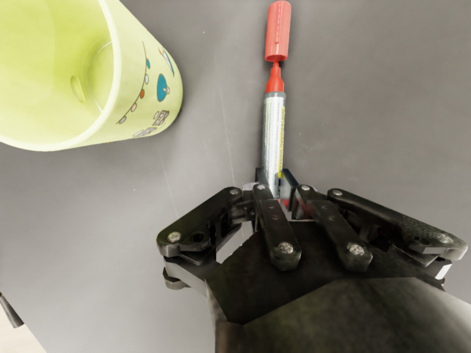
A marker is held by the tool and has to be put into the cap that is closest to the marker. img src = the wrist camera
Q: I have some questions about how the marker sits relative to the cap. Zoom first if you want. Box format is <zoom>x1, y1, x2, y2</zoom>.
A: <zoom>230, 20, 330, 120</zoom>
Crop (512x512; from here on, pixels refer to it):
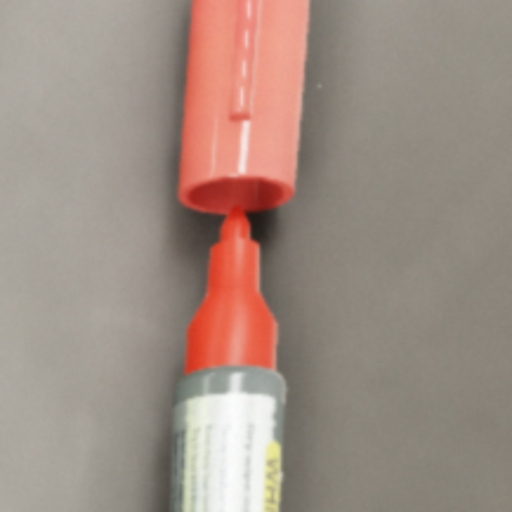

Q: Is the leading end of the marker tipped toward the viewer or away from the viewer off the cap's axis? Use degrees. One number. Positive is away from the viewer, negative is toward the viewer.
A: 8

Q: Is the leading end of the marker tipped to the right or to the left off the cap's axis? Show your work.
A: Leading end at x=236, y=206
30 mm back along its center line: x=228, y=405
If it were straight, that would be at x=220, y=410
The difference has a component of 7.3 px to the right
At about 6.18 px/mm, that's 7.3 / 6.18 = 1.2 mm
Its back end leans asin(1.2 / 30) = 2° that way, so its leading end points to the left
Final answer: Left
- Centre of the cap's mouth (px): x=235, y=196
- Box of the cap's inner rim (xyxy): [187, 179, 284, 211]
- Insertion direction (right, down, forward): [0.03, -0.96, -0.27]
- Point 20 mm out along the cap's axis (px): x=224, y=334
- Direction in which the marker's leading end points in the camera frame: [0.01, -0.99, -0.14]
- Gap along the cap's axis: 1.5 mm
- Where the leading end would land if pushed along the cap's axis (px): x=237, y=195
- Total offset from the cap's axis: 0.6 mm
